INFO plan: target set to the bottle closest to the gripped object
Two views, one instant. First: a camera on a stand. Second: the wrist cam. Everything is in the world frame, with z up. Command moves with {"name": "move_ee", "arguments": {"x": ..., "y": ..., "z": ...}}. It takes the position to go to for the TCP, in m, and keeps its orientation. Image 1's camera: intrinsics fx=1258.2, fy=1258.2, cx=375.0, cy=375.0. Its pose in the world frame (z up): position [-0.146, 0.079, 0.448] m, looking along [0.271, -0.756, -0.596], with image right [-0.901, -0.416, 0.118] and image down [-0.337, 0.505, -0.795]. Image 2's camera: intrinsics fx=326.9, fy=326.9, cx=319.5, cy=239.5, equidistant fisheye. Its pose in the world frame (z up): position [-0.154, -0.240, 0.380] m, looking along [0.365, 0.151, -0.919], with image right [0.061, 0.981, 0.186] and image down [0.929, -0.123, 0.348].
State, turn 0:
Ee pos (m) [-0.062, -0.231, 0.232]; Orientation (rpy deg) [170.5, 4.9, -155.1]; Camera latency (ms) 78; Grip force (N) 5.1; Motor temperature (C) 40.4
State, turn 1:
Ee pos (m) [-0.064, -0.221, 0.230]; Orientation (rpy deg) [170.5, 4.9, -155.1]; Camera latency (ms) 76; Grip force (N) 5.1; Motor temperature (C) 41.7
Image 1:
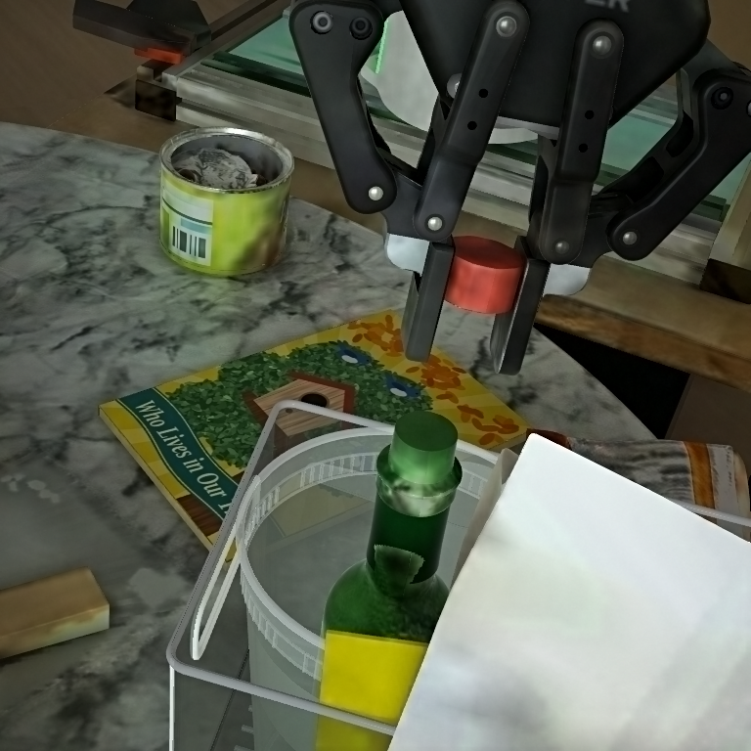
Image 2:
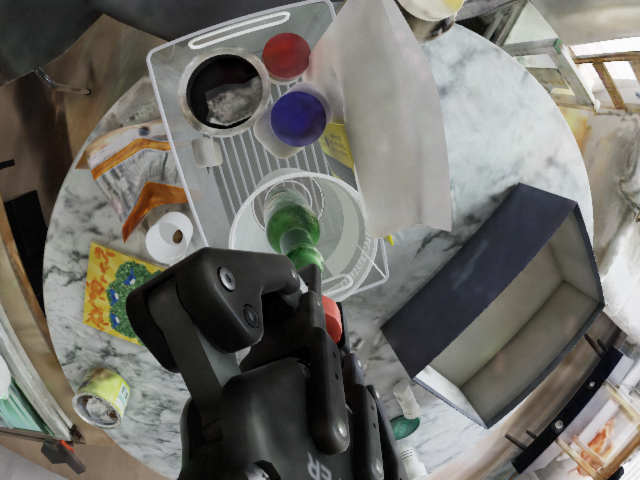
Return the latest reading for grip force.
5.1 N
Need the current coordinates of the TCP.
[-0.064, -0.221, 0.230]
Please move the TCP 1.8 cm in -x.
{"name": "move_ee", "arguments": {"x": -0.082, "y": -0.221, "z": 0.230}}
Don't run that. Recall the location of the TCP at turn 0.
[-0.062, -0.231, 0.232]
